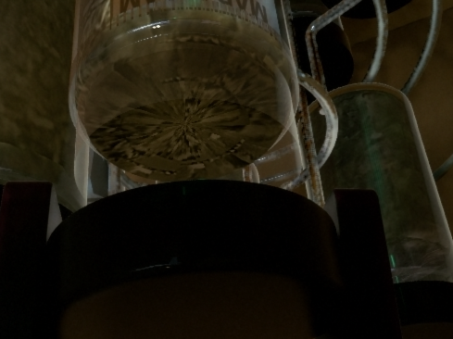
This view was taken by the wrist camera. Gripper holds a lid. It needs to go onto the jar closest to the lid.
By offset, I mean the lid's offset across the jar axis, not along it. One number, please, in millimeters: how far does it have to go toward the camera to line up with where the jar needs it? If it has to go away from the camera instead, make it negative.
-2 mm
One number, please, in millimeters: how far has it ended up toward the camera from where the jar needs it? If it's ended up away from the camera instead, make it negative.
+2 mm
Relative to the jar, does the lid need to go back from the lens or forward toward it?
Back from the lens, 2 mm.
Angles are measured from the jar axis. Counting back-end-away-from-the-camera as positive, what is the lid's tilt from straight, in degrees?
4 degrees
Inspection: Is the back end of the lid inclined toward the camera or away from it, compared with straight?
The back end is inclined 4° away from the camera.
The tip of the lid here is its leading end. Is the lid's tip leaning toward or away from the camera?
It's leaning toward the camera.
